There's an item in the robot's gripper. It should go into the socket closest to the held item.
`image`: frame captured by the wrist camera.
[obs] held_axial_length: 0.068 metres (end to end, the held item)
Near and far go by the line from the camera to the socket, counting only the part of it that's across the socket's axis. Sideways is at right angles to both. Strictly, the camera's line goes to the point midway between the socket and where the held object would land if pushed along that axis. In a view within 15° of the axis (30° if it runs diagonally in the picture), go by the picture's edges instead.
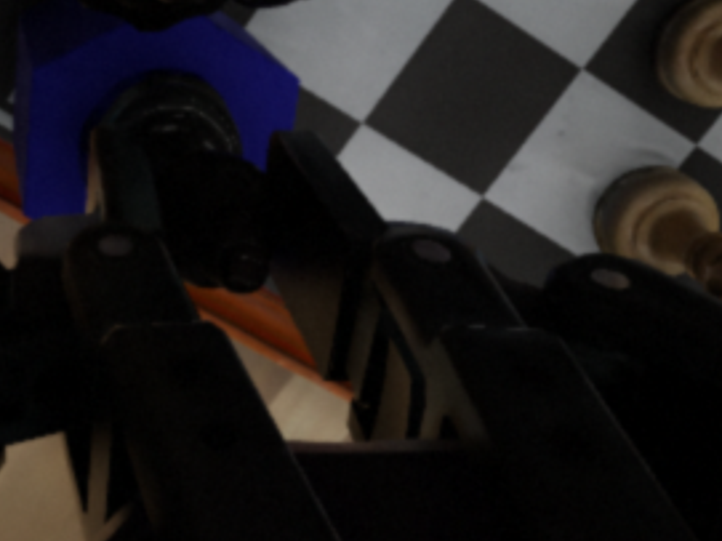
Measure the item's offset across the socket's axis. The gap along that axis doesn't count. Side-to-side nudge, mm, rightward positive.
-1.1 mm
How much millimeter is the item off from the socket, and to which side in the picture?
1.1 mm to the right
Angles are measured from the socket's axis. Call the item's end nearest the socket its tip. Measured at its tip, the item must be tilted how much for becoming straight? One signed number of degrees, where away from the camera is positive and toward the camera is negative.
-7°
